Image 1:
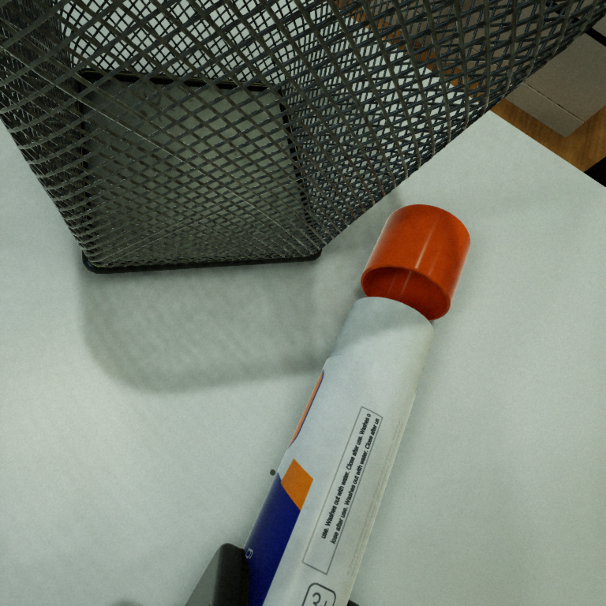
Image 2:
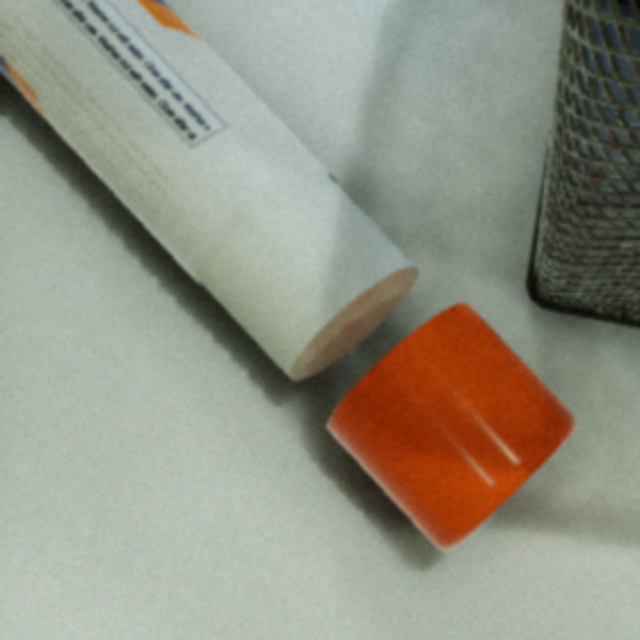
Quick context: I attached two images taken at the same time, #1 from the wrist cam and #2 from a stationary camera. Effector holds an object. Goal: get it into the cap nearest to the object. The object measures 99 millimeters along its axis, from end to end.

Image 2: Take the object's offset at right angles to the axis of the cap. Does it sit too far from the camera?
Yes.
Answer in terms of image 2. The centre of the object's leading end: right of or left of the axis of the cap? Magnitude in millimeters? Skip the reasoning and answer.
Left, 0.5 mm
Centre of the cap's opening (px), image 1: x=403, y=295
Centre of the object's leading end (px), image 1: x=391, y=322
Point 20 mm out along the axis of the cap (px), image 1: x=381, y=351
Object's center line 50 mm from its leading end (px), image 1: x=326, y=491
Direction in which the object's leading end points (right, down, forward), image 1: [0.40, -0.80, 0.45]
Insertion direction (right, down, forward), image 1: [0.41, -0.80, 0.45]
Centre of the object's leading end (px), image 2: x=356, y=323
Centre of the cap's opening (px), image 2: x=399, y=364
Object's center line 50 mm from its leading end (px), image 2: x=138, y=92
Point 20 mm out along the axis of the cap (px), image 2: x=309, y=268
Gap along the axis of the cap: 9.3 mm
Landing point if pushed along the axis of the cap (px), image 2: x=398, y=368
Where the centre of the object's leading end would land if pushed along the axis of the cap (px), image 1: x=401, y=297
